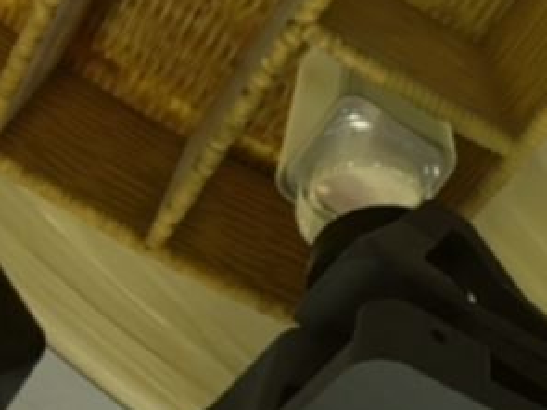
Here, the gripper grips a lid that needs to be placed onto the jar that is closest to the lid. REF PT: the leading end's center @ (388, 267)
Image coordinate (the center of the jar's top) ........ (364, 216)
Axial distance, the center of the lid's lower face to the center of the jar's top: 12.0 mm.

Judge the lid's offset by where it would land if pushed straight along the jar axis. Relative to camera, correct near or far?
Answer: Near
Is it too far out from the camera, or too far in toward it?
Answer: Too far out from the camera, 9 mm.
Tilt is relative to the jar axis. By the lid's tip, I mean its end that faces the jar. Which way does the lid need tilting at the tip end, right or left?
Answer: Left
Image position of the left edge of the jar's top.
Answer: (295, 215)
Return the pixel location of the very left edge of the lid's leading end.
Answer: (307, 265)
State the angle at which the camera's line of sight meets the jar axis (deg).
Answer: 37°
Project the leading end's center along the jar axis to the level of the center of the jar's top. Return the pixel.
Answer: (388, 240)
